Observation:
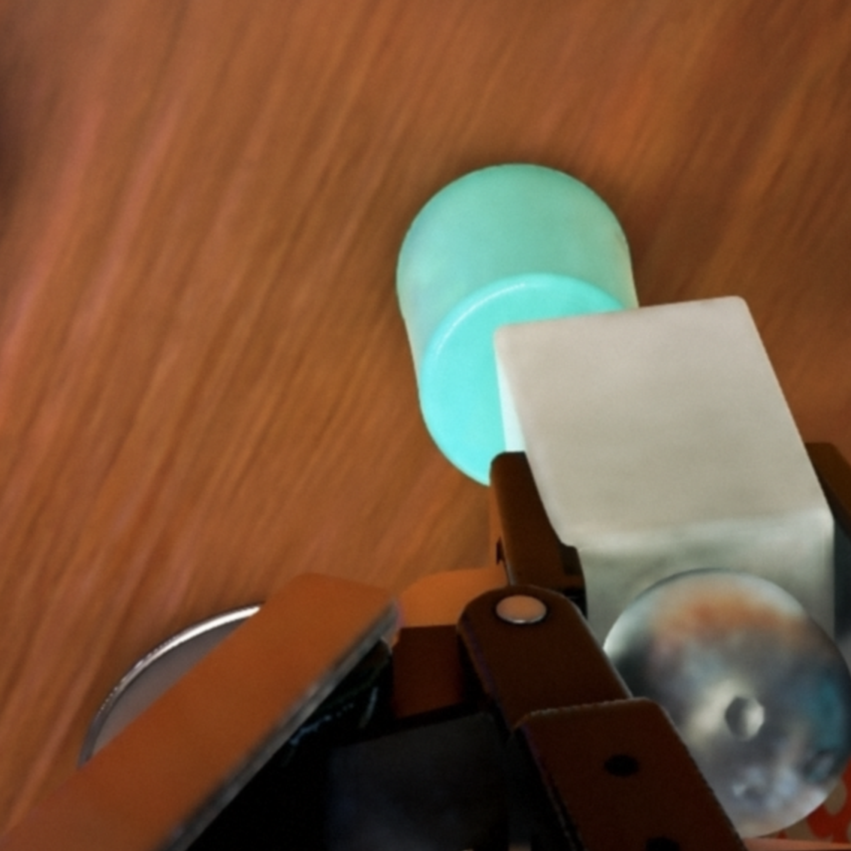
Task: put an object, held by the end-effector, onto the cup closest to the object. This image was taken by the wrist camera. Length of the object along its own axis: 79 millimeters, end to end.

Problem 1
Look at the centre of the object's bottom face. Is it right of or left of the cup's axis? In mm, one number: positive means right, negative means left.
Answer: 11
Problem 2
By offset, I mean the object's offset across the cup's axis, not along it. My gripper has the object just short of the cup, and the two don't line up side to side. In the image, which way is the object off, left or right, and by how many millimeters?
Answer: Right, 11 mm
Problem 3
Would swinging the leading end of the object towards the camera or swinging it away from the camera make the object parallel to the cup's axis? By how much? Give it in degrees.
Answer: 4° away
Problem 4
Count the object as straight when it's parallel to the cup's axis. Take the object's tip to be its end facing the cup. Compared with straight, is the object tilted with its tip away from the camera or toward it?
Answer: It's tilted with its tip toward the camera.
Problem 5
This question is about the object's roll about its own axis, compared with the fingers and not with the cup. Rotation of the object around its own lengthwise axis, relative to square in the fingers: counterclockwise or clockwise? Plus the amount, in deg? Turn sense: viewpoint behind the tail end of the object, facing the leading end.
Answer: 6° counterclockwise
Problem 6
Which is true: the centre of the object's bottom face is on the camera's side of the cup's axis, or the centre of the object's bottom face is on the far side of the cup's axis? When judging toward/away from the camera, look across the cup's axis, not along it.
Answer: Camera's side
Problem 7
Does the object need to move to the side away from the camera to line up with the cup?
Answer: Yes
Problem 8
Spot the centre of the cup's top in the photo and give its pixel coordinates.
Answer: [538, 391]
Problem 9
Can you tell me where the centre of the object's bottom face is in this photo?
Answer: [625, 420]
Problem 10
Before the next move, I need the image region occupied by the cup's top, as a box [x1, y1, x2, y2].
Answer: [422, 278, 654, 496]
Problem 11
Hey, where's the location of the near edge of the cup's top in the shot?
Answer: [504, 283]
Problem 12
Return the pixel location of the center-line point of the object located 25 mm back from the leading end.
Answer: [654, 504]
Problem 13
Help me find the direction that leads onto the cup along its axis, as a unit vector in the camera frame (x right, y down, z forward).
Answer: [0.01, -0.36, 0.93]
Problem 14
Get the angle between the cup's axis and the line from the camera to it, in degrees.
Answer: 21
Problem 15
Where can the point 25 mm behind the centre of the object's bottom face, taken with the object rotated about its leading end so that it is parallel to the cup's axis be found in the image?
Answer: [652, 493]
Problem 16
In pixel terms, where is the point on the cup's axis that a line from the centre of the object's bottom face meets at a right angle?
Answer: [551, 451]
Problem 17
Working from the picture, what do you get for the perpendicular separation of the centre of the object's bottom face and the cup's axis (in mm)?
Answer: 12
